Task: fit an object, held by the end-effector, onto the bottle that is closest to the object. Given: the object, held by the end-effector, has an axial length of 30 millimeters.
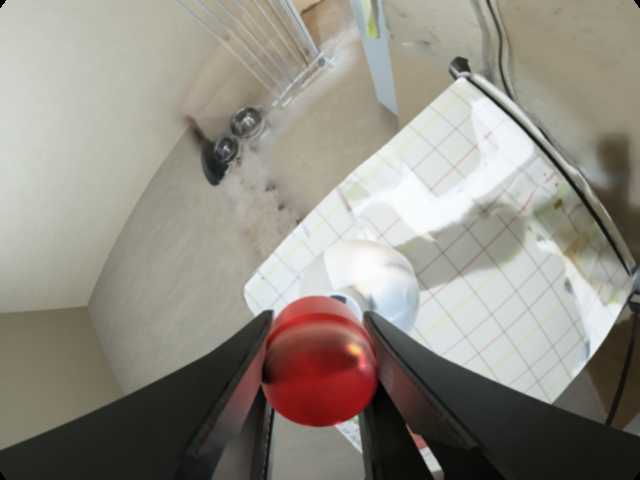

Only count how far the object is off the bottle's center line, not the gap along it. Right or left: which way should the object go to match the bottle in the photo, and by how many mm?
Left, 3.1 mm

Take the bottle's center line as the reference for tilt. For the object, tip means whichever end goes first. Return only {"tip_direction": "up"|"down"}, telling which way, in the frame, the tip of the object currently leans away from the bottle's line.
{"tip_direction": "up"}

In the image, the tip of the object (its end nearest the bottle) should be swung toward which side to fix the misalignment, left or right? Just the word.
right

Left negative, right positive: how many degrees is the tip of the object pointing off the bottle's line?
-22.2°

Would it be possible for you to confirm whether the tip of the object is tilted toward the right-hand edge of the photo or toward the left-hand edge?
It is tilted toward the left-hand edge.
